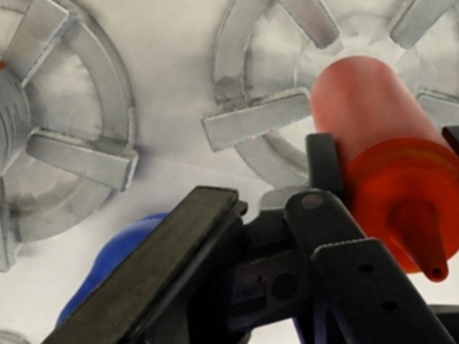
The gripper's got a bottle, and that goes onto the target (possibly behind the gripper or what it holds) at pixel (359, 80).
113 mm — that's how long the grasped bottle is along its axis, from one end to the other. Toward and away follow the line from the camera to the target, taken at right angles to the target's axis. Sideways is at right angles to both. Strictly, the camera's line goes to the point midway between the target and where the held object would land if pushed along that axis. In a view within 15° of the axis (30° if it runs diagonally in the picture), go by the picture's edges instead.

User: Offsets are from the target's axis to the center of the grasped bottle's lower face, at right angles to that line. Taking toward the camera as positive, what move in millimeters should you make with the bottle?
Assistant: -5.3 mm
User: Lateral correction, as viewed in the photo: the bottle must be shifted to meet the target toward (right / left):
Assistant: Right
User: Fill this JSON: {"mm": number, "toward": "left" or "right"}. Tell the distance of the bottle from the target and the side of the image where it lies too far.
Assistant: {"mm": 4.4, "toward": "left"}
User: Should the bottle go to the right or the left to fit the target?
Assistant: It should go to the right.
